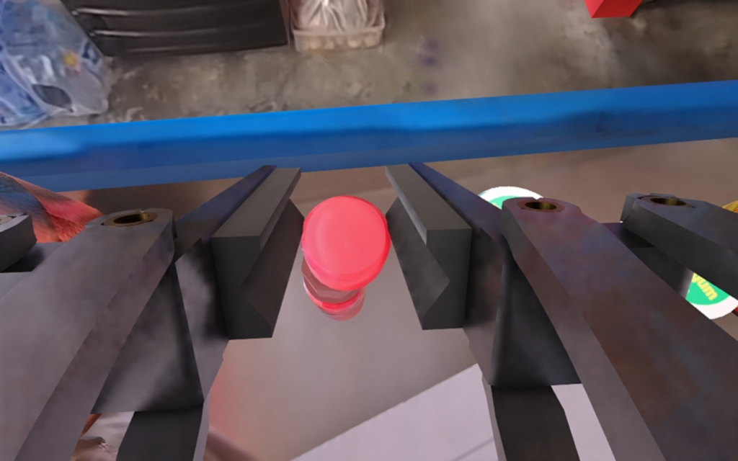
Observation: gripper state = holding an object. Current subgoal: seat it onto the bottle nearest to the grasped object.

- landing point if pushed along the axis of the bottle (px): (346, 257)
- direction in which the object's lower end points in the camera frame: [-0.05, 0.32, 0.95]
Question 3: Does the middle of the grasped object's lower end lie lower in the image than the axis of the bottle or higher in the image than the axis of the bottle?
higher
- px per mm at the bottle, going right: 2.6
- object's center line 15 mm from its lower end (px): (345, 238)
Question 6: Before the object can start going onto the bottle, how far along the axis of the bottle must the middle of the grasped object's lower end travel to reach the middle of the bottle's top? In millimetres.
Hard to tell from nearly end-on: roughly 3 to 18 mm. A look from the side would settle it.
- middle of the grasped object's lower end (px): (346, 250)
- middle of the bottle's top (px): (331, 262)
